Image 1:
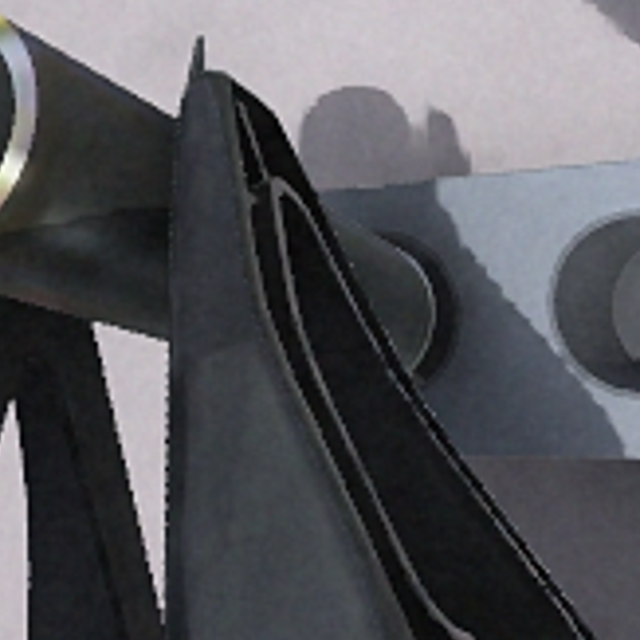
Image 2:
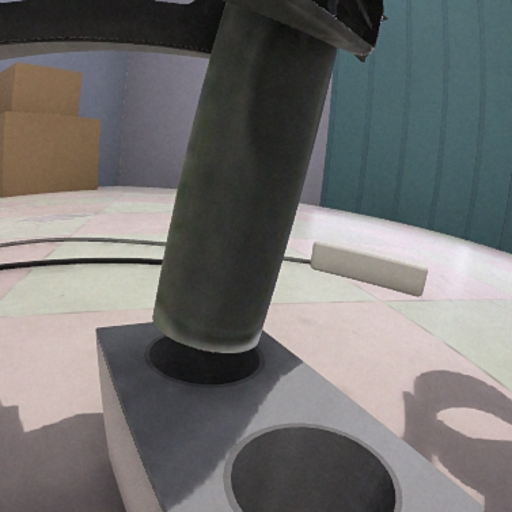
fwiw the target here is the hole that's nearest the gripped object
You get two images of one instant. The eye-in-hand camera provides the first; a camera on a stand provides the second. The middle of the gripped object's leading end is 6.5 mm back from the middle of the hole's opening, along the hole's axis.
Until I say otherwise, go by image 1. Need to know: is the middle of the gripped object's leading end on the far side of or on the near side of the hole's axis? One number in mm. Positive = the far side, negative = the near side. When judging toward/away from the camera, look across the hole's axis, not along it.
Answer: 0.1

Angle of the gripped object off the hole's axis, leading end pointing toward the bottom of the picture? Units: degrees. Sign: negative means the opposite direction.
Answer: 8

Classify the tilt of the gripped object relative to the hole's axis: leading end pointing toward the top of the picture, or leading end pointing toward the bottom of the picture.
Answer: down

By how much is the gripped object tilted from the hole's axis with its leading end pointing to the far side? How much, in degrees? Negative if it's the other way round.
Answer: 2

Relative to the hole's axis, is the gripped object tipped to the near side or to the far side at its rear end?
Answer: near side
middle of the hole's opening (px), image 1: (379, 316)
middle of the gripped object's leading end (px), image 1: (361, 316)
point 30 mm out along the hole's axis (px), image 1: (287, 312)
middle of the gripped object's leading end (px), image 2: (206, 326)
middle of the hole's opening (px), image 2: (204, 354)
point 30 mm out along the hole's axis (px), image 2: (215, 214)
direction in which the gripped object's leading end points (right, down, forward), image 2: [-0.23, 0.90, 0.38]
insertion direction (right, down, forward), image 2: [-0.08, 0.91, 0.40]
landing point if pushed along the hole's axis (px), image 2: (204, 354)
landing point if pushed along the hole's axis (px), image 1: (379, 317)
